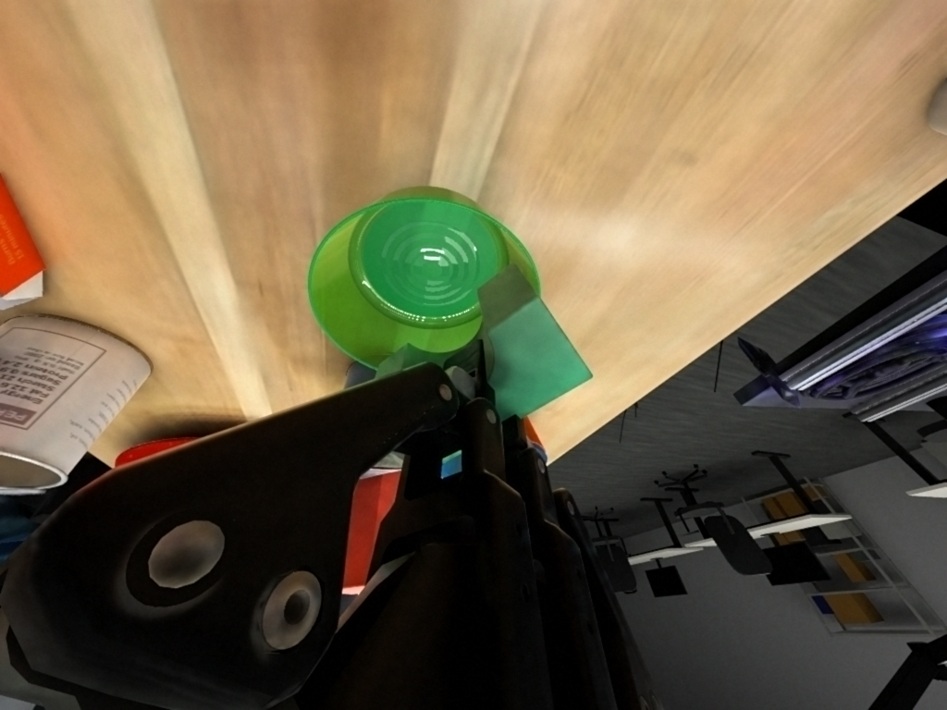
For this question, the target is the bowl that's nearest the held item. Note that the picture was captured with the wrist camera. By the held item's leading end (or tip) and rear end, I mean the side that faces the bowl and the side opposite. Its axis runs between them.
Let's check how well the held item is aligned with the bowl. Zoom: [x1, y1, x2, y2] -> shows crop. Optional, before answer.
[220, 0, 780, 560]
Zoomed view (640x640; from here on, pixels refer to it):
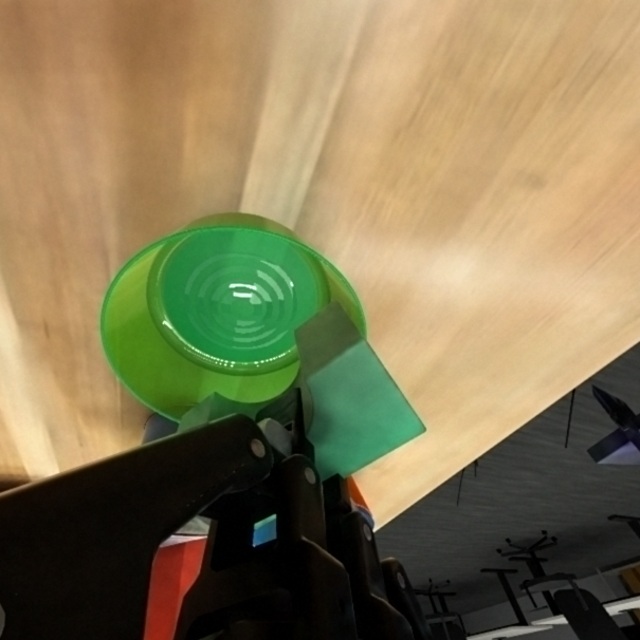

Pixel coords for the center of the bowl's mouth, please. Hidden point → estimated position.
x=240, y=360

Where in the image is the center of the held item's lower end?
x=283, y=395

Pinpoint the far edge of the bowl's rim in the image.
x=247, y=433

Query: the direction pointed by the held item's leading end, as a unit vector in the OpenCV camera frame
[-0.07, -0.54, 0.84]

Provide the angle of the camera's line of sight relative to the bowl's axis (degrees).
41

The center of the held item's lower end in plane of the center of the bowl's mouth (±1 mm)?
No

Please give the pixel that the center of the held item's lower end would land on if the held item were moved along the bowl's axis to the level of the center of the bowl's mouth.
x=279, y=343

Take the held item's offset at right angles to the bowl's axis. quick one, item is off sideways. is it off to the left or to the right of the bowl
to the right

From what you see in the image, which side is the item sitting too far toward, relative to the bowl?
The right

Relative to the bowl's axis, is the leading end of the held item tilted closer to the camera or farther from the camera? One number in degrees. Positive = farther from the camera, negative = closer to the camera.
17

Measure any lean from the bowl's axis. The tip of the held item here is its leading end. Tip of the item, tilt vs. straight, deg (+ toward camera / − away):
-17°

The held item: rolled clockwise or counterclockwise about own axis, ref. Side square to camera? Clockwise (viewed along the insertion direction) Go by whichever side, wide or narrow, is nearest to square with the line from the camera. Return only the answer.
Counterclockwise

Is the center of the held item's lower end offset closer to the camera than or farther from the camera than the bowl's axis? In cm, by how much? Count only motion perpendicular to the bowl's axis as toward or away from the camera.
0.95 cm closer

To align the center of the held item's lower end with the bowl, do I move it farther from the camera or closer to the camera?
Farther

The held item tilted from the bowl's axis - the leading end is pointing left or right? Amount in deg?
1° right
